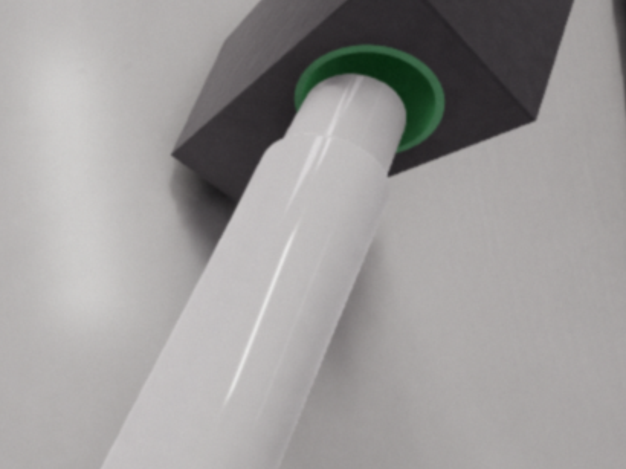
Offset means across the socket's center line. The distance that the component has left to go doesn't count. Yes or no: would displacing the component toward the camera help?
No
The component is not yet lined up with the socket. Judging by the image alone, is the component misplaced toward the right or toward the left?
Toward the left
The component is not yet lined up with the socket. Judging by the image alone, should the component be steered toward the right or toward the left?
Toward the right
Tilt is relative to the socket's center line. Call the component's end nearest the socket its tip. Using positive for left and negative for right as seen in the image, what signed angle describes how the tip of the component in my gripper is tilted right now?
-2.6°
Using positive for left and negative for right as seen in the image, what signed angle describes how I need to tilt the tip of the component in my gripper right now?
2.6°
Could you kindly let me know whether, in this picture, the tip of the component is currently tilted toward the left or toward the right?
The tip is tilted toward the right.
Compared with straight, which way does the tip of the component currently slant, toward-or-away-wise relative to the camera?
Away from the camera
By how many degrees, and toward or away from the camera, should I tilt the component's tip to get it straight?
1.9 degrees, toward the camera.
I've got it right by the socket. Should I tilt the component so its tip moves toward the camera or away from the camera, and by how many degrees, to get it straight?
Tip toward the camera, 1.9°
